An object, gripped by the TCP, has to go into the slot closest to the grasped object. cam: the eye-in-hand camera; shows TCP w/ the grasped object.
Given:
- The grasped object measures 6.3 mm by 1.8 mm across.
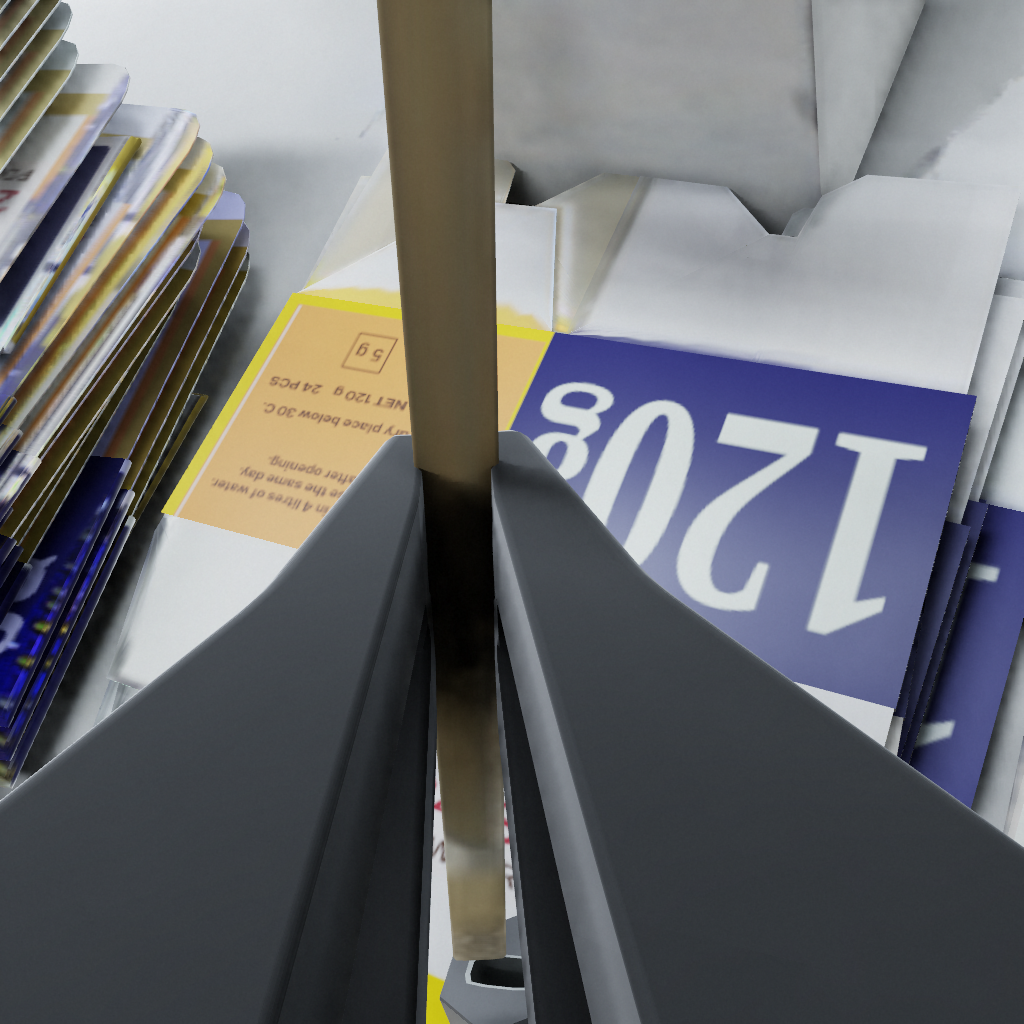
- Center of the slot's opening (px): (503, 971)
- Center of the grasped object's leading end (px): (479, 952)
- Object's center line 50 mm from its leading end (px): (466, 679)
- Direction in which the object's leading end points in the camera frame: [0.00, 0.75, 0.66]
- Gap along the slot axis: 13 mm
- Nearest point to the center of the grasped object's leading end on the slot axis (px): (480, 909)
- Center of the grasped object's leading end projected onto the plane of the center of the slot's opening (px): (503, 1014)
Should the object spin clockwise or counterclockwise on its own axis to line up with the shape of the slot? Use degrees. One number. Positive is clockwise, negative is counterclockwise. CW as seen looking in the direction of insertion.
17
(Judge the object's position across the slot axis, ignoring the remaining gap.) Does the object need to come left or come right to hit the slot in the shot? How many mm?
Right, 2 mm
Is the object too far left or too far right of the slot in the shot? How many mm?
Left, 2 mm
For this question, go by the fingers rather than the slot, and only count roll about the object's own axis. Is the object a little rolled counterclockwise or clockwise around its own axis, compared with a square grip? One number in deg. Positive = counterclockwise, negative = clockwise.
0
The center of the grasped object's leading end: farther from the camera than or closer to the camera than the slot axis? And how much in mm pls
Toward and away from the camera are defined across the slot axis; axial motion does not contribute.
Closer, 6 mm
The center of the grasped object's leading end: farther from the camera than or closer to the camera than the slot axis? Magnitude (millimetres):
Closer, 6 mm
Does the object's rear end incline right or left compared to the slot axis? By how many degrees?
Right, 9°
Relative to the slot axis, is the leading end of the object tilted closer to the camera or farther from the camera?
Farther
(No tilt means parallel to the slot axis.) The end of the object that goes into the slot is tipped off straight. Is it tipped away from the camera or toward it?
away
